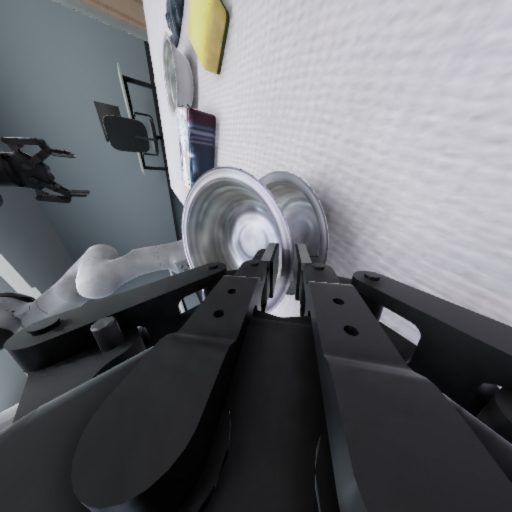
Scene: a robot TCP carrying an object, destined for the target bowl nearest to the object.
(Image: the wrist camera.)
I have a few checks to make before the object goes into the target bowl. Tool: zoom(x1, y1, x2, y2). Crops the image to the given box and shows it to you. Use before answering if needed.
zoom(180, 110, 400, 330)
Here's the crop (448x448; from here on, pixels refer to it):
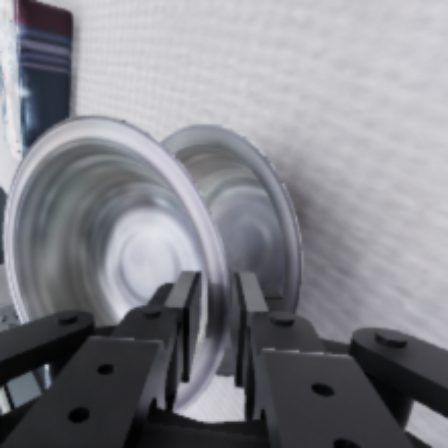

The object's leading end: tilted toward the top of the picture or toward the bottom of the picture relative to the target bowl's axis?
up

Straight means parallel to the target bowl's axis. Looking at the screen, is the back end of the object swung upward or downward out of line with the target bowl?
downward

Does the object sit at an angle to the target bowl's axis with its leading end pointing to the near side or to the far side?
far side

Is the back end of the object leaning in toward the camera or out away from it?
toward

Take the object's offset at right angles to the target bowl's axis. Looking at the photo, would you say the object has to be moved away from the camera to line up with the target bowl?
No

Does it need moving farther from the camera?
No.

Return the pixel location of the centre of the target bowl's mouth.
(189, 260)

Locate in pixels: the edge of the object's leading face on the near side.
(205, 255)

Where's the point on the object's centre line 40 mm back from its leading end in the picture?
(96, 283)

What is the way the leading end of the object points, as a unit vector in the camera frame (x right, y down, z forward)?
[0.59, -0.24, 0.77]

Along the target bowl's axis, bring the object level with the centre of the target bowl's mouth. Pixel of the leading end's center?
(177, 262)

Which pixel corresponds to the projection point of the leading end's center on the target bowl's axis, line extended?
(160, 265)

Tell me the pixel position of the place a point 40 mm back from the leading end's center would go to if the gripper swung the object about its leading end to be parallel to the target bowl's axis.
(80, 282)
